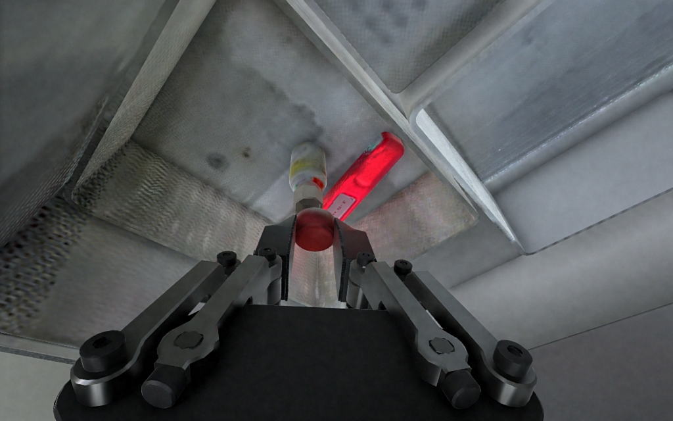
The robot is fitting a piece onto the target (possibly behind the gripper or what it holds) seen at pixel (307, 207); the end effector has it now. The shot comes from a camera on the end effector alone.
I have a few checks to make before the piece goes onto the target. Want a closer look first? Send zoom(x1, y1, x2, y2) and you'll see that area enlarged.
zoom(270, 150, 370, 250)
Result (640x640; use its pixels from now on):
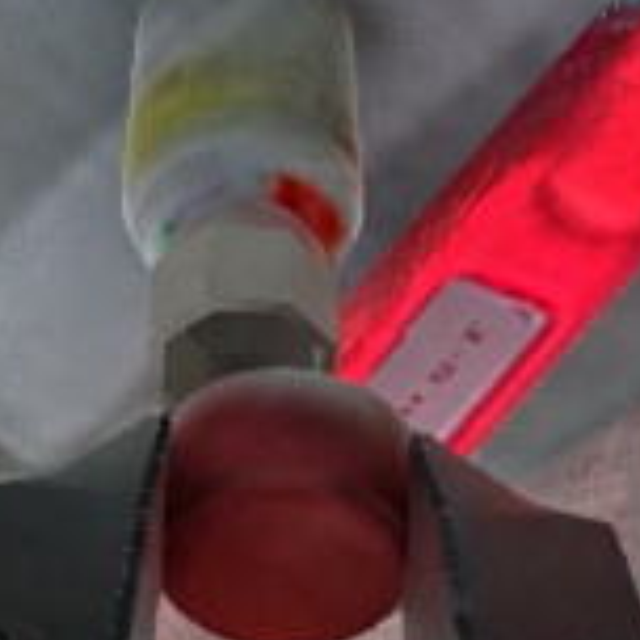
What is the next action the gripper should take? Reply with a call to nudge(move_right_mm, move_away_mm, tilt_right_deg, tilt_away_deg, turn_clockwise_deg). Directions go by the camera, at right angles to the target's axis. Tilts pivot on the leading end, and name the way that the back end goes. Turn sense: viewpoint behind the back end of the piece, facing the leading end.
nudge(-4.3, -4.0, 4, 0, 0)
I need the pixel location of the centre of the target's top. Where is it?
(241, 370)
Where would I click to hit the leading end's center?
(290, 459)
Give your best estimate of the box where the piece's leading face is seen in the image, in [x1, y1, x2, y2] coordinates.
[159, 363, 420, 546]
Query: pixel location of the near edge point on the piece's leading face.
(291, 363)
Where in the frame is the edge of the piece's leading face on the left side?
(159, 453)
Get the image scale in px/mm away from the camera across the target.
8.3
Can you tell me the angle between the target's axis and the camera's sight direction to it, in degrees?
43
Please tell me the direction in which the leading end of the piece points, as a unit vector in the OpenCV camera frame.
[0.01, -0.69, 0.73]
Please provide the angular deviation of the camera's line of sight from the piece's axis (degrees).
46
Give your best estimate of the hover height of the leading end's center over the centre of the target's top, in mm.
7.2
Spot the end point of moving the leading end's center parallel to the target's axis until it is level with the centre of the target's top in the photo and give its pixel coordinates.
(289, 402)
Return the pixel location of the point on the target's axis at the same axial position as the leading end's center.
(241, 427)
